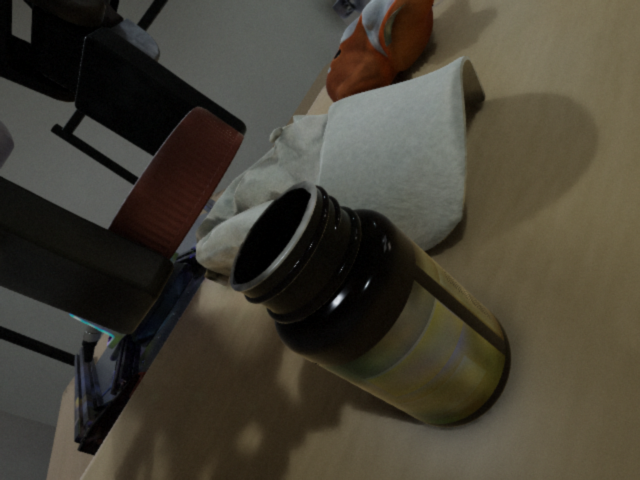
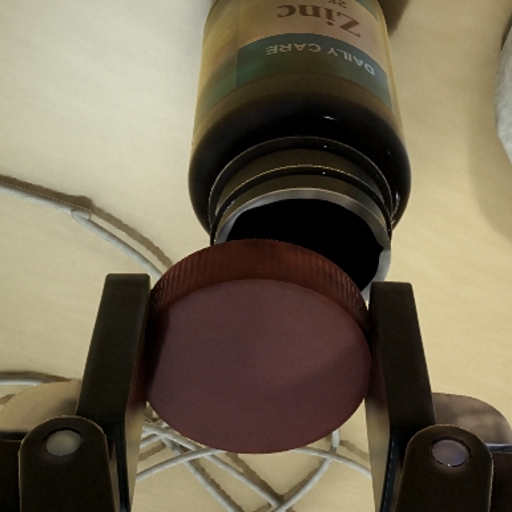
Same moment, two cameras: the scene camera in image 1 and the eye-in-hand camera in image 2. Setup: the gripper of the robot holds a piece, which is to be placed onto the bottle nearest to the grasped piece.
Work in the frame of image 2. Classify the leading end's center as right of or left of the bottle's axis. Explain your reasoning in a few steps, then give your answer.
Leading end at (255, 331), bottle at (301, 260)
Gap along the axis ≈ 19.3 mm
Pushed straight on, it lands at (256, 259)
Its miss has a component of 44.8 px left
Scale that way ≈ 5.15 px/mm
Offset = 44.8 / 5.15 = 8.7 mm
=> Left

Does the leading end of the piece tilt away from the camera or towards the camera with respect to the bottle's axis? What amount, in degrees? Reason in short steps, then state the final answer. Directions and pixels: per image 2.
If it were straight, the piece would be seen about 46° from end-on
It's seen about 40° from end-on
Its back end leans 46 - 40 = 6° towards the camera, so its leading end points away from the camera
=> 6 deg away

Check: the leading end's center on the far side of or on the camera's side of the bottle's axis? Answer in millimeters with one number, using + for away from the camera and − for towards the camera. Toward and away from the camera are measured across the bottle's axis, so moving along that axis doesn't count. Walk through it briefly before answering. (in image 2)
Image 2: leading end at (255, 331), bottle at (301, 260)
Image 1: leading end at (194, 212), bottle at (269, 232)
Let g be the gap along the axis, d the offset away from image 2's camera, and s the offset to the right in image 2
s ≈ -8.7 mm
In image 2 it looks 12.5 mm out along the axis: 0.67 g + 0.74 d + 0.02 s = 12.5
In image 1 it looks 16.3 mm out along the axis: 0.95 g - 0.22 d + 0.23 s = 16.3
Solving: g = 19.2 mm, d = -0.3 mm
=> -0.3

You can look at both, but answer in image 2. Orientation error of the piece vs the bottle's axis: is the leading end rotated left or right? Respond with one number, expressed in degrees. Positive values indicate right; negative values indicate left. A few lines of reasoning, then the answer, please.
Leading end at (255, 331)
10 mm back along its center line: (255, 369)
If it were straight, that would be at (254, 373)
The difference has a component of 0.6 px right
At about 5.83 px/mm, that's 0.6 / 5.83 = 0.1 mm
Its back end leans asin(0.1 / 10) = 1° that way, so its leading end points left
=> -1
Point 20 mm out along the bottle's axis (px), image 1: (205, 186)
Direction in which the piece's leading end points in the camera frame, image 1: [0.78, 0.50, 0.37]
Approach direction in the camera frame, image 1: [0.71, 0.55, 0.44]
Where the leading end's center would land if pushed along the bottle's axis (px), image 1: (261, 257)
